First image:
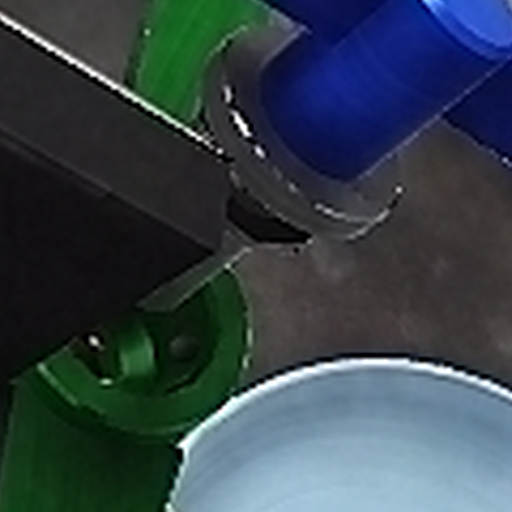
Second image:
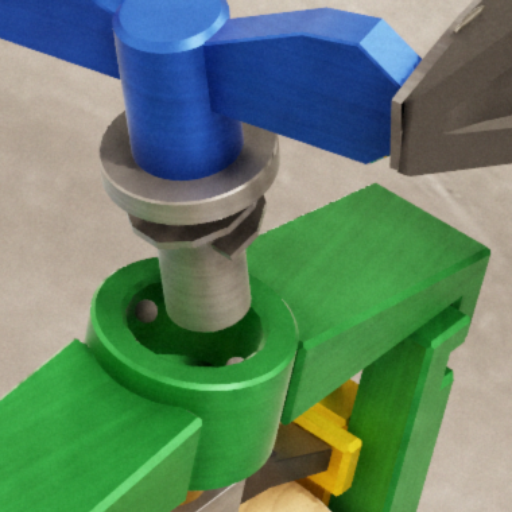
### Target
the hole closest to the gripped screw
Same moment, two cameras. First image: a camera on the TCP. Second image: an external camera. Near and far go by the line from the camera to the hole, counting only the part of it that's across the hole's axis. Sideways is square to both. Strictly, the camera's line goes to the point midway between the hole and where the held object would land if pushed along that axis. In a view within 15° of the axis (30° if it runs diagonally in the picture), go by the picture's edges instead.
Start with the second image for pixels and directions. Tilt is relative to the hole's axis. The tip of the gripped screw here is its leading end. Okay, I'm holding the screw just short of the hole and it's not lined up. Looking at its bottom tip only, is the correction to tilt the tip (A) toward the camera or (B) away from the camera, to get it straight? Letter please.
A
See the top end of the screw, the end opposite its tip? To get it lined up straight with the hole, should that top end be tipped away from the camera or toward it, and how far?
Away from the camera, 7 degrees.
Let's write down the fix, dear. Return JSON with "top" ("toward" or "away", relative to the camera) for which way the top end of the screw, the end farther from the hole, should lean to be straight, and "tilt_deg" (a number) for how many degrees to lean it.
{"top": "away", "tilt_deg": 7}
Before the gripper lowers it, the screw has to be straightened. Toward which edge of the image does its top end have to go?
Right
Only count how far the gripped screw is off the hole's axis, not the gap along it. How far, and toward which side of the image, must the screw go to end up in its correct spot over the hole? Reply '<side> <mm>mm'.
left 1.6mm
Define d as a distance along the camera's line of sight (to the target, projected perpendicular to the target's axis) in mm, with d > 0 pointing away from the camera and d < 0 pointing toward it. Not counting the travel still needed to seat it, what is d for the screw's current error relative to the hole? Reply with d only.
-2.7
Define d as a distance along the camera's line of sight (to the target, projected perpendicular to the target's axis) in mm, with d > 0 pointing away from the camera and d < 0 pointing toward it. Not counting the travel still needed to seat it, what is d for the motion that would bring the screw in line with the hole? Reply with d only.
2.7
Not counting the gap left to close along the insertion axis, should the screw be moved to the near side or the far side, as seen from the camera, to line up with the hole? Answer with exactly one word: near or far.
far
